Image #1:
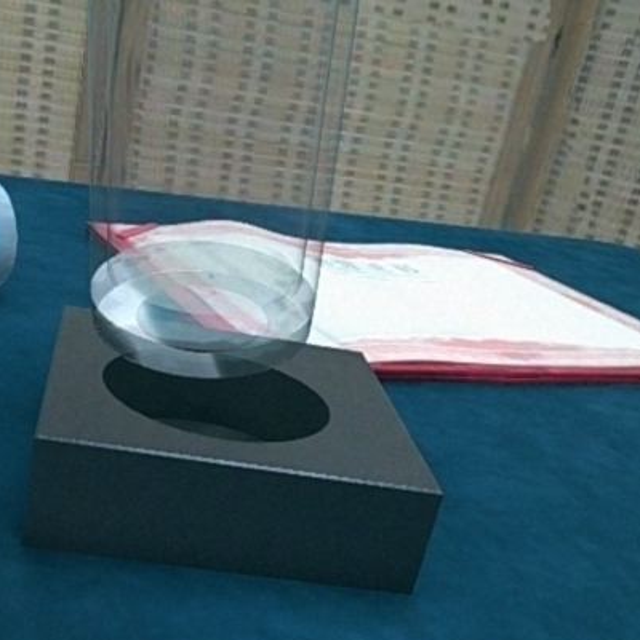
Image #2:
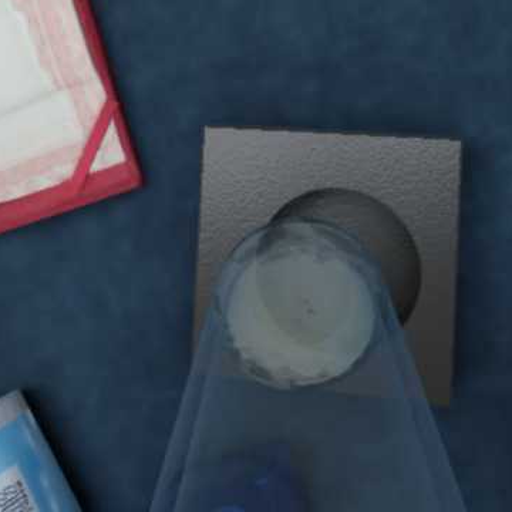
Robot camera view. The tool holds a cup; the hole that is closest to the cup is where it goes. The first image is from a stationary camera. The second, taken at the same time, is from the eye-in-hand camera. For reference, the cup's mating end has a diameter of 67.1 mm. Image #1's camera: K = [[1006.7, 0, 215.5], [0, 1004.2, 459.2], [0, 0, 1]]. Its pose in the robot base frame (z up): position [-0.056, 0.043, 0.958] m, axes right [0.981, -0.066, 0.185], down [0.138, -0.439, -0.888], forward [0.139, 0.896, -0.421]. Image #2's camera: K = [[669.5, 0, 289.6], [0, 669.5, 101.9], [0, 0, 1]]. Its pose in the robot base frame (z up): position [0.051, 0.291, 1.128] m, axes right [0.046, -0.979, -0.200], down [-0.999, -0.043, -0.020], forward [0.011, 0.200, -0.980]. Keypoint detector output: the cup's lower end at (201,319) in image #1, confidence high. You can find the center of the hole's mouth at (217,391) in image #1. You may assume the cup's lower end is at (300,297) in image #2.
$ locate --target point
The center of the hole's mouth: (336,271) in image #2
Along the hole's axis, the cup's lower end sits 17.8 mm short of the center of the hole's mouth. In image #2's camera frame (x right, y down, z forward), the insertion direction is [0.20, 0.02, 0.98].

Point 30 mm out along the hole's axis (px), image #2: (325,289)
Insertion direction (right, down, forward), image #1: [-0.18, 0.89, 0.42]
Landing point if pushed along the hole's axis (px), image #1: (191,373)
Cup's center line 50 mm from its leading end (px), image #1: (212,160)
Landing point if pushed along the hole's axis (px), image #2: (307,286)
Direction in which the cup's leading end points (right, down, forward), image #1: [-0.07, 0.79, 0.61]
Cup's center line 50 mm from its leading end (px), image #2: (303,360)
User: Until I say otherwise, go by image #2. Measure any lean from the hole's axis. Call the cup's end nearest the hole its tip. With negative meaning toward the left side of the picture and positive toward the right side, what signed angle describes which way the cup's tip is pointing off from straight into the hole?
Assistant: -12°
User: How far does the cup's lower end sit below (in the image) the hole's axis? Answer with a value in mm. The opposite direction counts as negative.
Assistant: 6.9
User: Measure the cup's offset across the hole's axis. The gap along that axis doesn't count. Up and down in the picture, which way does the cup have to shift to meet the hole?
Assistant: Up
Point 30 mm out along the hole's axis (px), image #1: (236,296)
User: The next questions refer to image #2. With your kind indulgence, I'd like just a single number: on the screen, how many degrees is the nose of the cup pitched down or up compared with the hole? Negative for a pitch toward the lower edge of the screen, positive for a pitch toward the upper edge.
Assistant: +8°
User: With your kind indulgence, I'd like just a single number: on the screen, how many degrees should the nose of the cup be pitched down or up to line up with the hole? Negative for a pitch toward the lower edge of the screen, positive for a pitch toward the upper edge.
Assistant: -8°
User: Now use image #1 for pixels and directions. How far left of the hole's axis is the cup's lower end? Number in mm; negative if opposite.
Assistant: 8.9
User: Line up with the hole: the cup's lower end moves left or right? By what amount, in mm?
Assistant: Right, 8.9 mm
